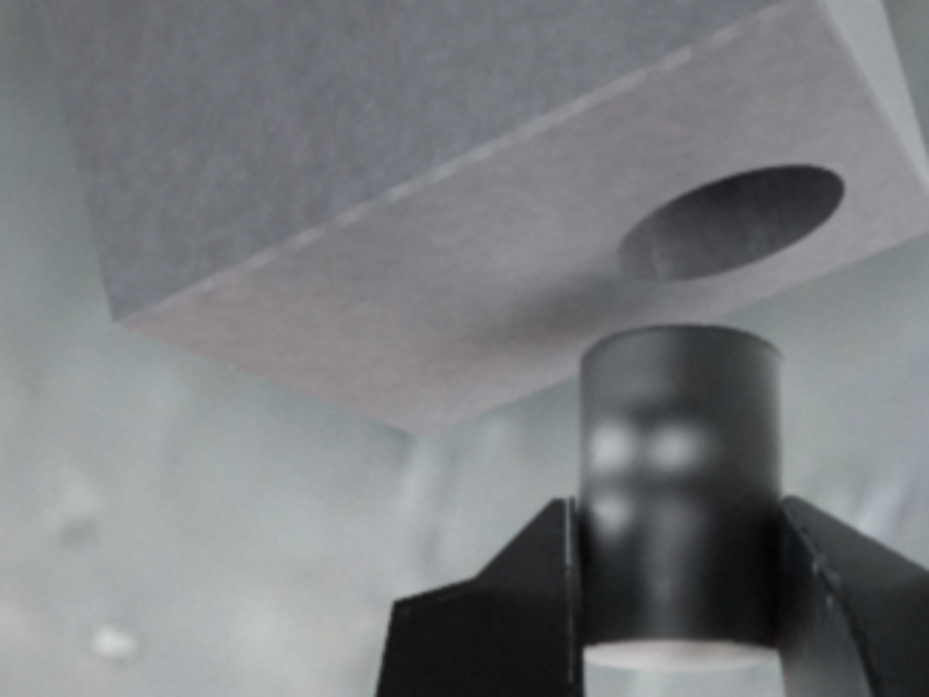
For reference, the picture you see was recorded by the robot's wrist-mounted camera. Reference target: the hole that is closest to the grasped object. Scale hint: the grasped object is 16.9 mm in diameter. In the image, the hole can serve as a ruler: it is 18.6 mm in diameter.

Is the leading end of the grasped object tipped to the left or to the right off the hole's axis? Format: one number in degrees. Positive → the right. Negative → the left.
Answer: 15
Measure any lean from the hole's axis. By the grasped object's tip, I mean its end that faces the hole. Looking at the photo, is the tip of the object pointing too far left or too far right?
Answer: It's pointing too far right.
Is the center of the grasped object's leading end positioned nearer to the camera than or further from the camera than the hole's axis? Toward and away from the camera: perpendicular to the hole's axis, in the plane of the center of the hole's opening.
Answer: further
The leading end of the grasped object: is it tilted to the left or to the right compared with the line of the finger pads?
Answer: right
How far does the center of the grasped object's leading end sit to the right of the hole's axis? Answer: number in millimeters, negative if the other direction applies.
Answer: -6.5
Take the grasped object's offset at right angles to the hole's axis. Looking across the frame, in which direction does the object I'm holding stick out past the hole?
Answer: To the left.
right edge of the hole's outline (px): [845, 188]
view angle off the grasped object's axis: 71°
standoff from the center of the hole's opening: 7.2 mm
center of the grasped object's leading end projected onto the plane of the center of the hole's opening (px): [659, 275]
